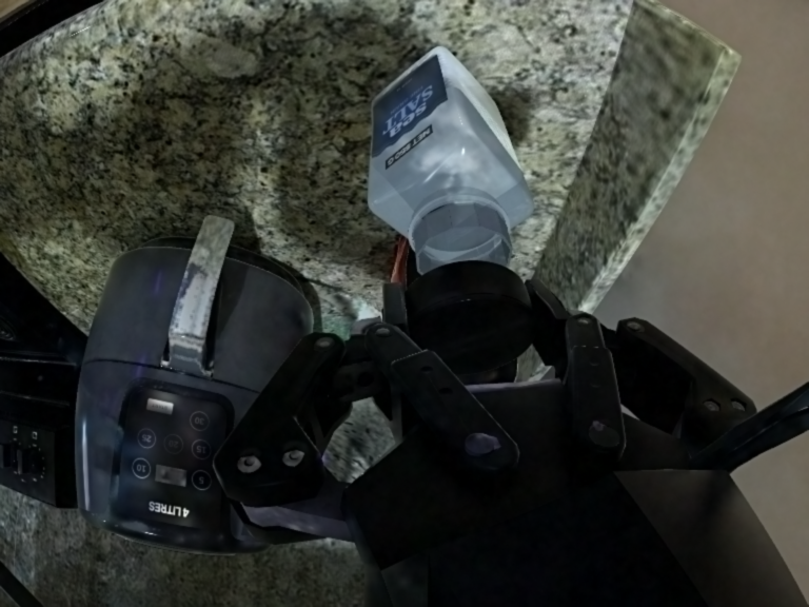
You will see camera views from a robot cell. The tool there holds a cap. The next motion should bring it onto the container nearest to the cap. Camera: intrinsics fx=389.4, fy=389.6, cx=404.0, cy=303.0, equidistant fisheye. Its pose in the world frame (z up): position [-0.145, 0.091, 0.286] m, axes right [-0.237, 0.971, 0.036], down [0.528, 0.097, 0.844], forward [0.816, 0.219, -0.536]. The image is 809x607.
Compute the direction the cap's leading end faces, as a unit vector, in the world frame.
[0.10, 0.02, -0.99]
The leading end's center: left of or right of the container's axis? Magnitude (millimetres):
Left, 3.0 mm
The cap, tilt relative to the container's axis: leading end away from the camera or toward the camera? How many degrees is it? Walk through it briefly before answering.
Leading end at (464, 305)
10 mm back along its center line: (467, 324)
If it were straight, that would be at (467, 326)
The difference has a component of 1.2 px toward the camera
At about 1.16 px/mm, that's 1.2 / 1.16 = 1.0 mm
Its tail end leans asin(1.0 / 10) = 6° that way, so its leading end points away from the camera
Answer: Away, 6°
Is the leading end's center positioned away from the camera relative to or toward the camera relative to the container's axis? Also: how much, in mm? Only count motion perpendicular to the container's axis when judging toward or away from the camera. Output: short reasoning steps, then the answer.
Leading end at (464, 305), container at (464, 260)
Gap along the axis ≈ 34.1 mm
Pushed straight on, it lands at (455, 244)
Its miss has a component of 16.5 px toward the camera
Scale that way ≈ 1.29 px/mm
Offset = 16.5 / 1.29 = 12.8 mm
Answer: Toward, 12.8 mm
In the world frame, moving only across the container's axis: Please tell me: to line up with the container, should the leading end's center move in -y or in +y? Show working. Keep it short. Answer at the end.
Move right ≈ 3.0 mm, along [-0.44, 0.90, 0.00]
Move away from the camera ≈ 12.8 mm, along [0.90, 0.44, 0.00]
y: 3.0 × 0.9 + 12.8 × 0.44 = 8.3 mm
Answer: +y
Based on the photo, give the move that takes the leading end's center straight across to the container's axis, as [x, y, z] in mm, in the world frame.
[10.2, 8.3, 0.0]
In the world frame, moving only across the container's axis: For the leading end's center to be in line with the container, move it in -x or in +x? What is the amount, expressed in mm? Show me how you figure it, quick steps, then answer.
Move right ≈ 3.0 mm, along [-0.44, 0.90, 0.00]
Move away from the camera ≈ 12.8 mm, along [0.90, 0.44, 0.00]
x: 3.0 × -0.44 + 12.8 × 0.9 = 10.2 mm
Answer: +x, 10.2 mm
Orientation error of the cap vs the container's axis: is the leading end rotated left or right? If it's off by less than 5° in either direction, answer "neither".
neither
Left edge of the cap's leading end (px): (401, 316)
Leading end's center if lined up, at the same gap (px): (473, 319)
